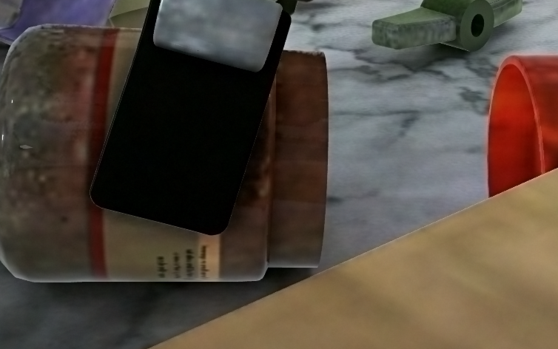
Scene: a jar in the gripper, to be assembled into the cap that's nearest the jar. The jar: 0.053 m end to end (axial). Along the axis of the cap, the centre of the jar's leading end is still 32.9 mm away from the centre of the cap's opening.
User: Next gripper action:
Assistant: Swing the jar's tail end 3 degrees down in the image, pivoting on its leading end. Move the jar 4.4 mm down in the image and 13.7 mm towards the camera. Then slide it straight in.
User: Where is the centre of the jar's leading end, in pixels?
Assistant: (319, 159)
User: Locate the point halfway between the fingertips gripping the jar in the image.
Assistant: (163, 207)
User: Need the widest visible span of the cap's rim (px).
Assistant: 228
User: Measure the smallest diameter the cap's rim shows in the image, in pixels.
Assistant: 54
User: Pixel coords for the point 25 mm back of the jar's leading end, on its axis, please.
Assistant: (178, 156)
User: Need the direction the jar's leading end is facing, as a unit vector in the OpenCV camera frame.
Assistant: [0.98, 0.03, 0.20]
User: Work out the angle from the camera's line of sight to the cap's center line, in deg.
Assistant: 77
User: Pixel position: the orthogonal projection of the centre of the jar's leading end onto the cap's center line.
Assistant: (324, 183)
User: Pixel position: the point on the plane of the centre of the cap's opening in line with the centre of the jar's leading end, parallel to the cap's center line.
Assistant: (494, 153)
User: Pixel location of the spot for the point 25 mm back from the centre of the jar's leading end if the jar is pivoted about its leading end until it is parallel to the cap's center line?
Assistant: (178, 163)
